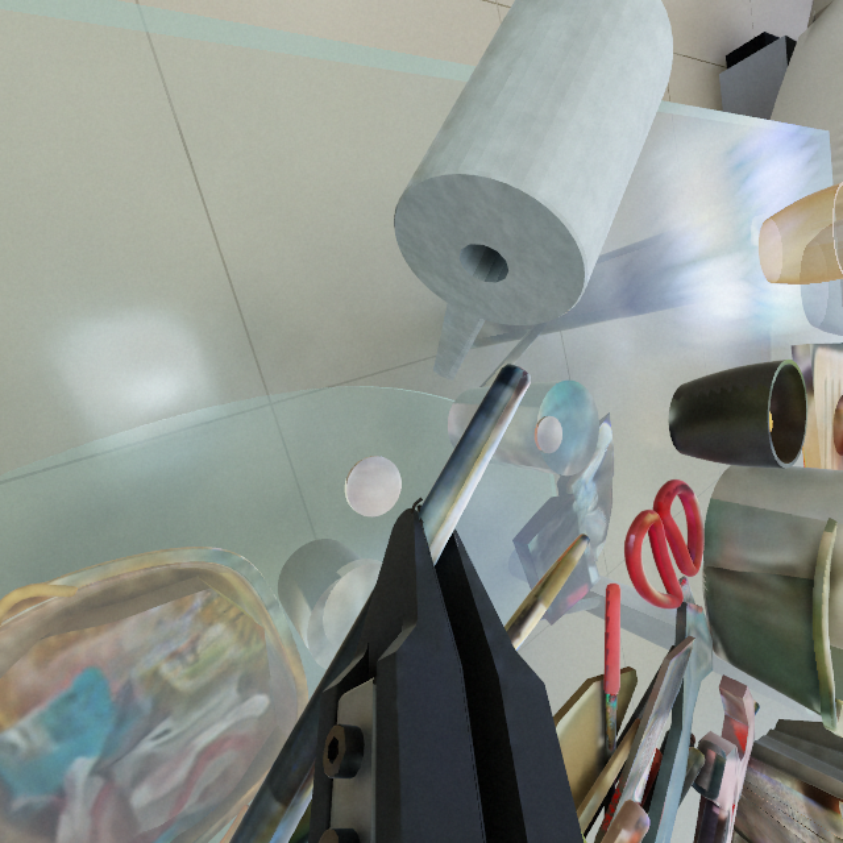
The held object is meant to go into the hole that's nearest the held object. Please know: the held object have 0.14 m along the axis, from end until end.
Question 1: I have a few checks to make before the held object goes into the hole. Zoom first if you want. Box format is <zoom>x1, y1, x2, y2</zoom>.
<zoom>350, 160, 700, 510</zoom>
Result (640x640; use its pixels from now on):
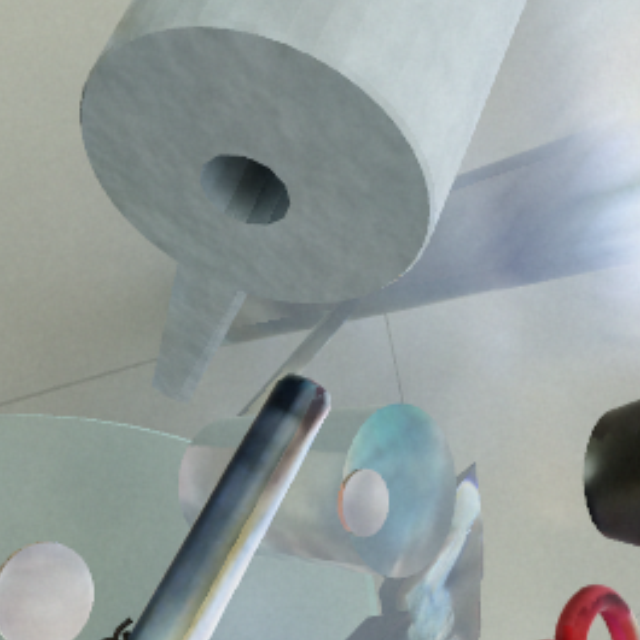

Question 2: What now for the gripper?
Tilt the held object's rear end 4 deg right and 16 deg to the near side, pivoting on its leading end. Move the held object 1.65 cm left and 0.31 cm to the near side. Then guide it straight in.

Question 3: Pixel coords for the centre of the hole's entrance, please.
(244, 191)

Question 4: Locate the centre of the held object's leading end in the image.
(310, 380)

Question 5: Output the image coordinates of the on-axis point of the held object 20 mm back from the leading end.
(228, 529)

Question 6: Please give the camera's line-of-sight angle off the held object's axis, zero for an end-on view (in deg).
80 deg

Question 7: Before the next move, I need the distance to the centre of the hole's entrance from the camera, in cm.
9.8 cm

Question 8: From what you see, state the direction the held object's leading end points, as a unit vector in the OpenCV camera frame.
[0.48, -0.88, -0.04]

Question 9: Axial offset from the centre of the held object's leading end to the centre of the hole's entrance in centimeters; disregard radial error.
1.79 cm

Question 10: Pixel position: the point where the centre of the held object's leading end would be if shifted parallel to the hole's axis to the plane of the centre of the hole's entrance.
(362, 259)

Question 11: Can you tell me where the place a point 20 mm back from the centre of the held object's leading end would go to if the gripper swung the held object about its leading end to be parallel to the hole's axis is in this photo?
(245, 532)
